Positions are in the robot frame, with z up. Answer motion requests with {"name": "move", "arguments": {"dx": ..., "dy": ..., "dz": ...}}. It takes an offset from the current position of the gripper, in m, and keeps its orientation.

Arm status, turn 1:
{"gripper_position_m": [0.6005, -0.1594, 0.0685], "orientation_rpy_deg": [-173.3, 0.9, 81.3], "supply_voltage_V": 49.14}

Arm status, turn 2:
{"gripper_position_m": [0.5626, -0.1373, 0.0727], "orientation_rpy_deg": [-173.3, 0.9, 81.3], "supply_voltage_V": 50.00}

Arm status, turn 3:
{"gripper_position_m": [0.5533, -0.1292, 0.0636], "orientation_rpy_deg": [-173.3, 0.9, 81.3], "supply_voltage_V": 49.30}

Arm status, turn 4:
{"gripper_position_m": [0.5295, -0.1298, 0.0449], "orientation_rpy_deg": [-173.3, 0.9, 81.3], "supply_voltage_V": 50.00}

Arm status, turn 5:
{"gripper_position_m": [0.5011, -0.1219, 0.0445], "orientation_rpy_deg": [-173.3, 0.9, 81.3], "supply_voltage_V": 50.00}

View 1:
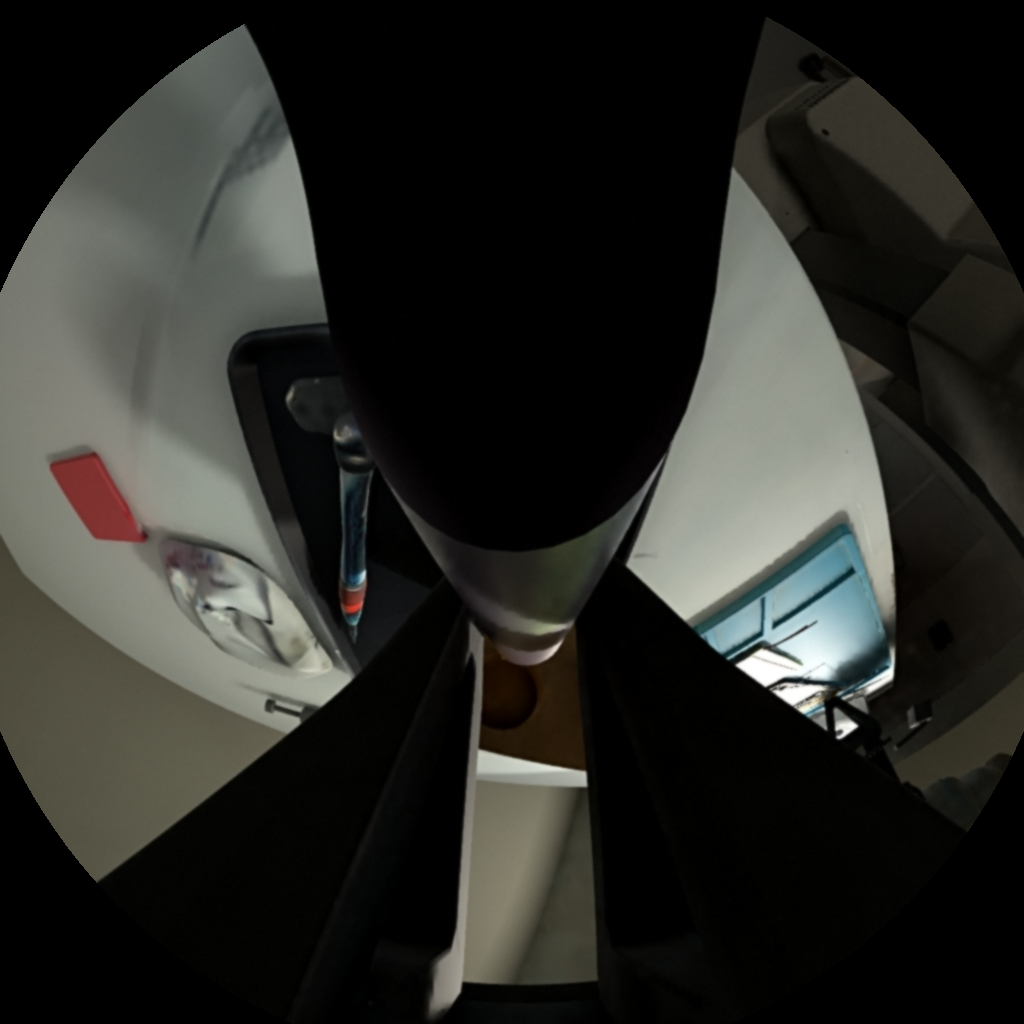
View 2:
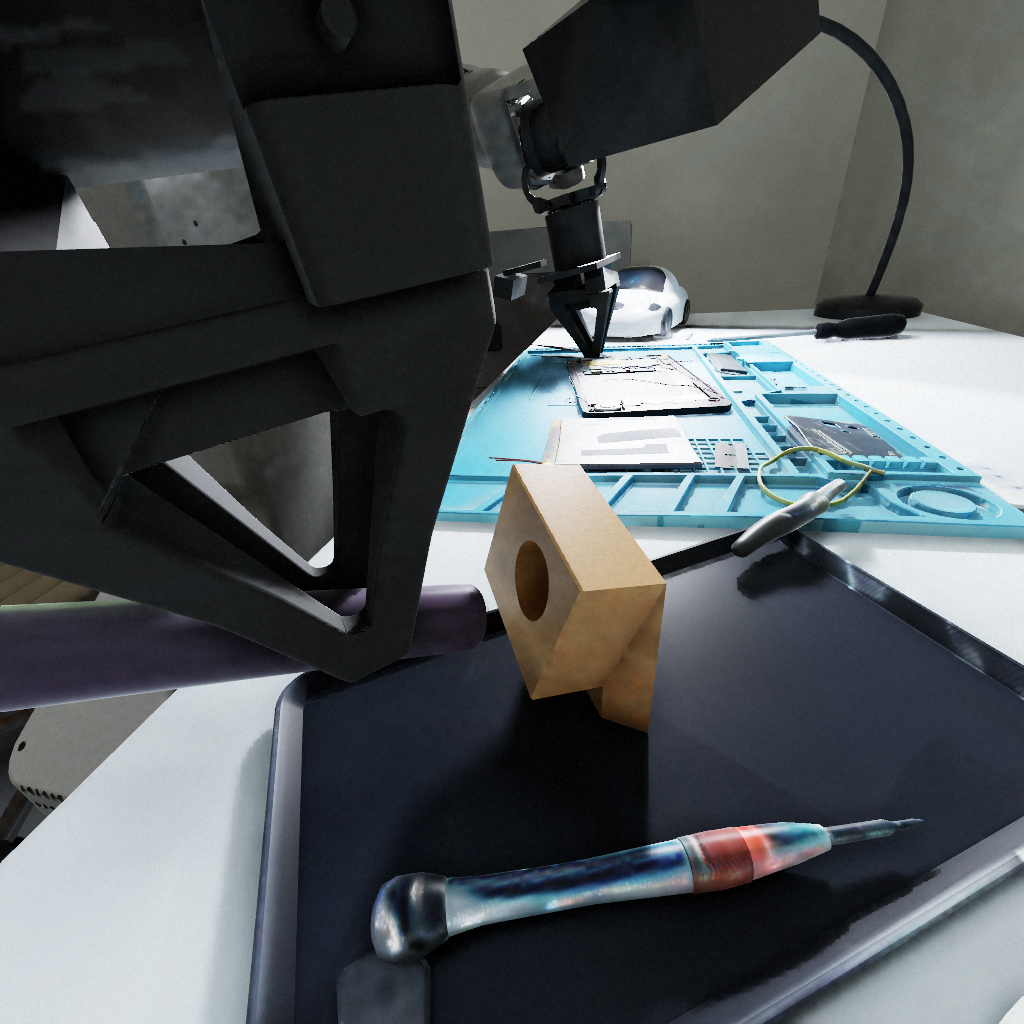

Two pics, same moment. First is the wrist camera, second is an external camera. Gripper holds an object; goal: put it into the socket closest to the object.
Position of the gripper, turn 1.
[0.6005, -0.1594, 0.0685]
